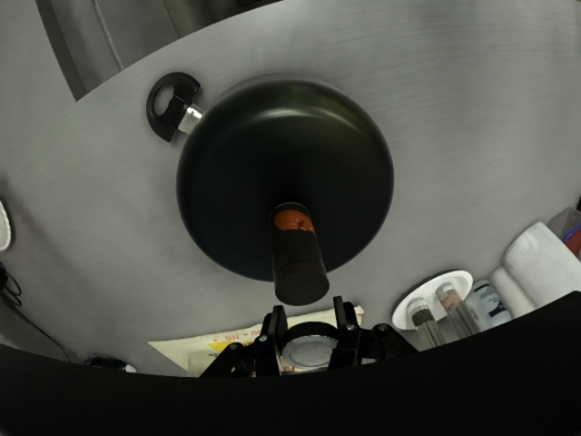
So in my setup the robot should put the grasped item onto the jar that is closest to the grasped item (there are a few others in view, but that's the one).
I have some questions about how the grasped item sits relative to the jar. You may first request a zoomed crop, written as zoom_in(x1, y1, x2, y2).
zoom_in(260, 250, 390, 380)
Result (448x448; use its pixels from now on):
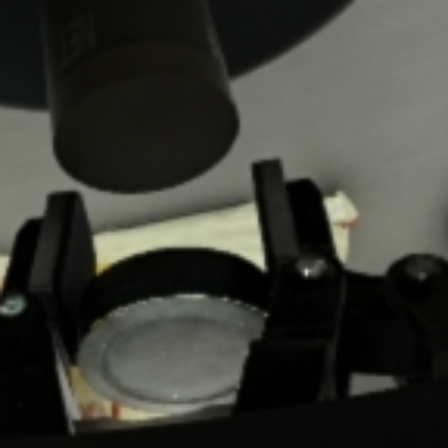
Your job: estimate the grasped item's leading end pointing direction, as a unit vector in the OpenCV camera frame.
[0.01, -0.46, 0.89]
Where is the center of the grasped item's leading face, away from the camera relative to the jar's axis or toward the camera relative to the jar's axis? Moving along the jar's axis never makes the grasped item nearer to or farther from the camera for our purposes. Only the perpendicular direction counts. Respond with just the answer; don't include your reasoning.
away
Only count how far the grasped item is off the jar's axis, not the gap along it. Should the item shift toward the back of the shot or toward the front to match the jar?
Toward the front
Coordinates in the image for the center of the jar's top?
(147, 139)
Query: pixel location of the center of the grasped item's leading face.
(178, 310)
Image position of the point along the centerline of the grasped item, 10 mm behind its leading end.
(180, 350)
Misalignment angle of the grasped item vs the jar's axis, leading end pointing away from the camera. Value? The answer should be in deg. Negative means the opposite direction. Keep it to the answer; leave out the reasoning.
10
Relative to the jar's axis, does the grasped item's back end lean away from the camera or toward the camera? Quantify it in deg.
toward, 10°
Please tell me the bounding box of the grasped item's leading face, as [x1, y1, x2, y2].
[78, 246, 278, 364]
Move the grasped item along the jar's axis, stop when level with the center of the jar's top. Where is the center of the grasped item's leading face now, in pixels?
(153, 178)
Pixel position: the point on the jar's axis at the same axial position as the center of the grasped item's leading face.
(173, 277)
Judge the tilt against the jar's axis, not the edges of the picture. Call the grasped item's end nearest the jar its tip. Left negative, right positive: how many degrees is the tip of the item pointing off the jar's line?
6°
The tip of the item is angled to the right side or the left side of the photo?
It is angled to the right side.
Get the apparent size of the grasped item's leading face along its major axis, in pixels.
200 px
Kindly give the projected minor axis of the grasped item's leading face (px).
118 px
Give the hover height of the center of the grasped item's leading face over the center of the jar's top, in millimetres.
34 mm
